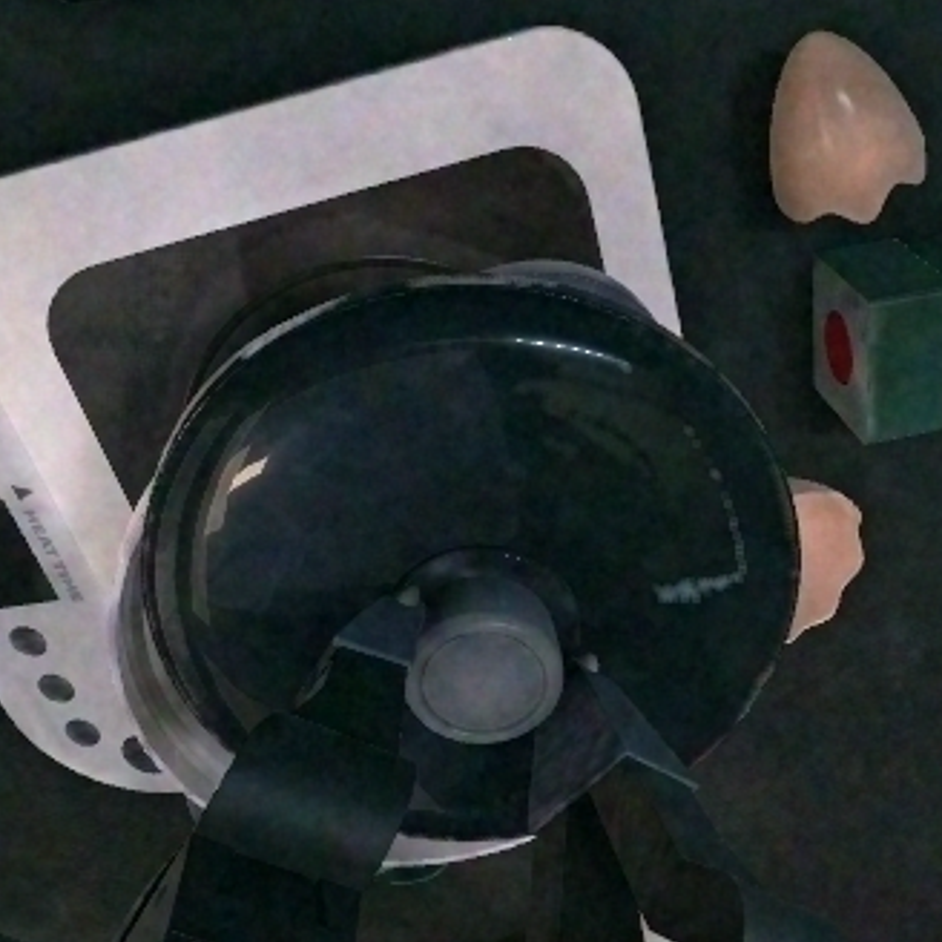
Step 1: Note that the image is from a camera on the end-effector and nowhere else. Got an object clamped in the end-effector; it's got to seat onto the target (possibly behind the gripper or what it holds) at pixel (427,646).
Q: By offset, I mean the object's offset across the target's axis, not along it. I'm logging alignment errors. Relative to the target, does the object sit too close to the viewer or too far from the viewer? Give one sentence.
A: It sits too close to the viewer.
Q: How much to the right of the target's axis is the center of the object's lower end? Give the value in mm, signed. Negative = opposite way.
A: 12
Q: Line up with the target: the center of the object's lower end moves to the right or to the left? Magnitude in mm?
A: left, 12 mm
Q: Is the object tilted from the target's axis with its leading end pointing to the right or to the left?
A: right
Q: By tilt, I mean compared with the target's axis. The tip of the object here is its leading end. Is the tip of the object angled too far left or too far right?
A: Too far right
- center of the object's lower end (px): [478, 582]
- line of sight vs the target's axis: 35 degrees
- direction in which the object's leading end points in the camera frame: [-0.09, -0.56, 0.83]
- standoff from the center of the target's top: 10 mm
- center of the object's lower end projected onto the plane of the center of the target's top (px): [471, 555]
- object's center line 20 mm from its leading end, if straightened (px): [495, 645]
